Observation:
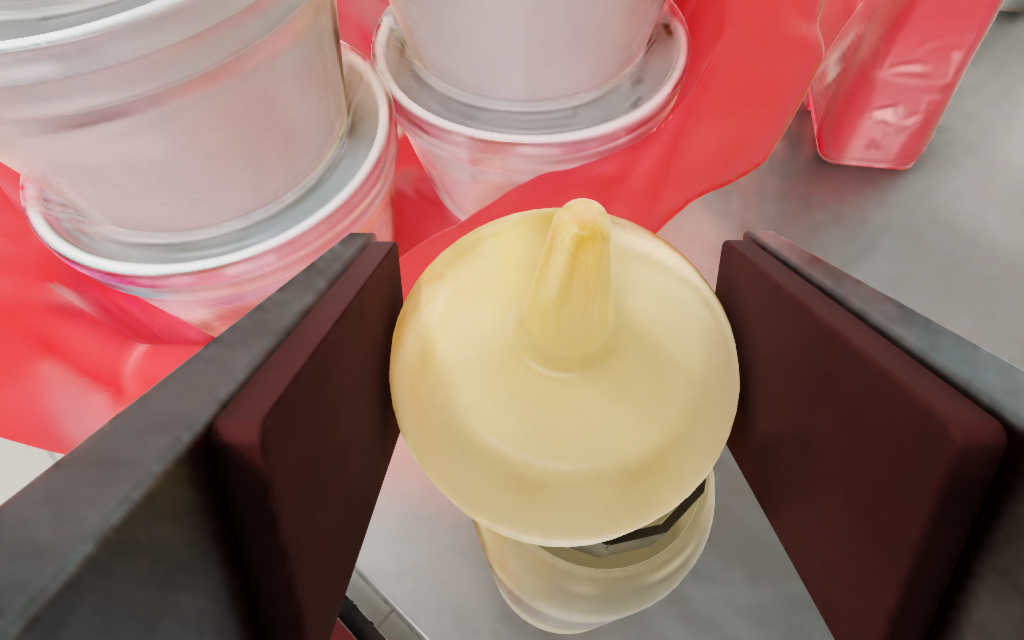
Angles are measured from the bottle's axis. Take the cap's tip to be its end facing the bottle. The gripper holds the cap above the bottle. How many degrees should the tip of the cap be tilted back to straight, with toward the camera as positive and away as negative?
+6.4°
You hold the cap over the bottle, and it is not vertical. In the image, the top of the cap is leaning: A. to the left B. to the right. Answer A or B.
B
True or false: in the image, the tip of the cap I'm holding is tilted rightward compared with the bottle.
False
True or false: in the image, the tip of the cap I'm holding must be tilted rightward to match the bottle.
True
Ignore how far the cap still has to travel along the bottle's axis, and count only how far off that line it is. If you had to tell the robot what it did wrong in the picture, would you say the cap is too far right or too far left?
I'd say it's too far left.
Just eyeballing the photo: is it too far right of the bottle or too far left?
It's too far left.
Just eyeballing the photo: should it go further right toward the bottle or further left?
It should go further right.
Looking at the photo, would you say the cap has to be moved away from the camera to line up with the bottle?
Yes
